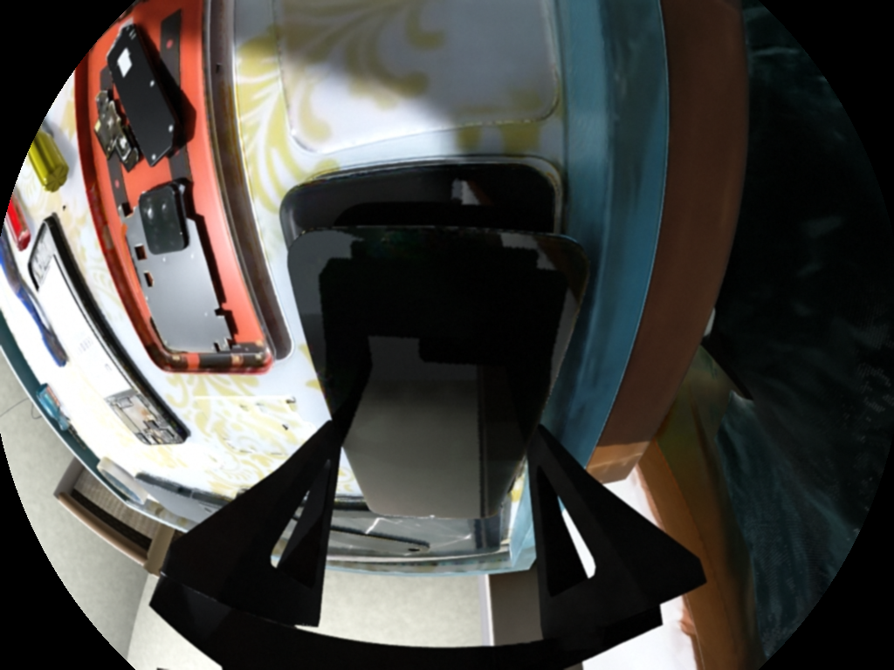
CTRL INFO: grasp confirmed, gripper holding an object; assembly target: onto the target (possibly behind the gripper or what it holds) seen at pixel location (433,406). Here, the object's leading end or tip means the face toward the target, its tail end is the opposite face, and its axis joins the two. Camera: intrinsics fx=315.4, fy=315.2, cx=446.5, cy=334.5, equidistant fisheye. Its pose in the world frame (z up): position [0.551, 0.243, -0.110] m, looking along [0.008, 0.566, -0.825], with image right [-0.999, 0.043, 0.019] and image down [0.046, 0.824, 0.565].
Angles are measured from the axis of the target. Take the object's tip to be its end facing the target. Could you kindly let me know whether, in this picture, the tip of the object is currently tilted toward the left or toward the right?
The tip is tilted toward the right.

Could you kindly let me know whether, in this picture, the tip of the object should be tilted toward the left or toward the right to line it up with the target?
The tip should be tilted toward the left.

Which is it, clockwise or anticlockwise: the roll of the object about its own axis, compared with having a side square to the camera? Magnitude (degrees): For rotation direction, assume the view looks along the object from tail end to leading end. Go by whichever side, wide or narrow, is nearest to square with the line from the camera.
anticlockwise, 1°

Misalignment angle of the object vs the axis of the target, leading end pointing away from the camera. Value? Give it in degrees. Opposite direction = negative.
-3

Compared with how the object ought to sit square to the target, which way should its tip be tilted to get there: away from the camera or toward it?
Away from the camera

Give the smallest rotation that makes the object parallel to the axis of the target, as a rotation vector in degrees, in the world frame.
[3, -2, 0]

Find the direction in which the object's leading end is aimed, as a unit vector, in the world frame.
[-0.03, -0.05, -1.00]

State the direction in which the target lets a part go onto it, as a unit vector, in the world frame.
[0.00, 0.00, -1.00]

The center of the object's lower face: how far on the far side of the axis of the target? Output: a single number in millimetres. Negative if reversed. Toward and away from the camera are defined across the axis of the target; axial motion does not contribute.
12

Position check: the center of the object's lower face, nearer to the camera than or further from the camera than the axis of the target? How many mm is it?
further, 12 mm

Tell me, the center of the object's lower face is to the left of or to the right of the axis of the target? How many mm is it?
0 mm

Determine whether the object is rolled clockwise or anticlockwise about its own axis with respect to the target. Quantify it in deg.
clockwise, 5°

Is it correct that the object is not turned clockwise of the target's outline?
No

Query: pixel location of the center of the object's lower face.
[434, 443]

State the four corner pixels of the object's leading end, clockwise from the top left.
[283, 228], [595, 238], [495, 515], [371, 510]

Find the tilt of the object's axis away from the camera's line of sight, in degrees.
57°

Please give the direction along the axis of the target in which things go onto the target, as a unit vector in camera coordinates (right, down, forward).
[-0.02, -0.57, 0.82]

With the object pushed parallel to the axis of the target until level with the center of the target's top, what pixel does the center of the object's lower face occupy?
[434, 425]
